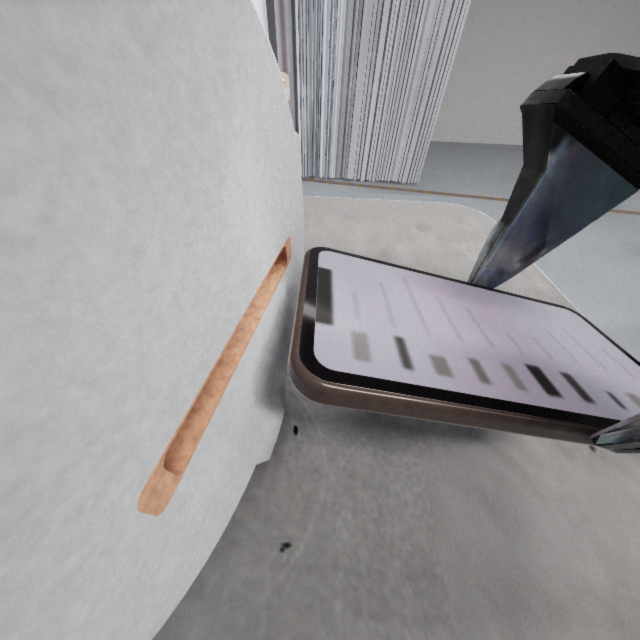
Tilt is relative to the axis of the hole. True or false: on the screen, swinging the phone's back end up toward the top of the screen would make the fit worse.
False
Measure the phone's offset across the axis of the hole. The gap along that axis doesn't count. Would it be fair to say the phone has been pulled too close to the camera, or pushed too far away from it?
pushed
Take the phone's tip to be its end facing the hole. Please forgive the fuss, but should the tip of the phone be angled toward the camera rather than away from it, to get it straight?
No
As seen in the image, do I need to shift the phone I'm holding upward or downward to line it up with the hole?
downward
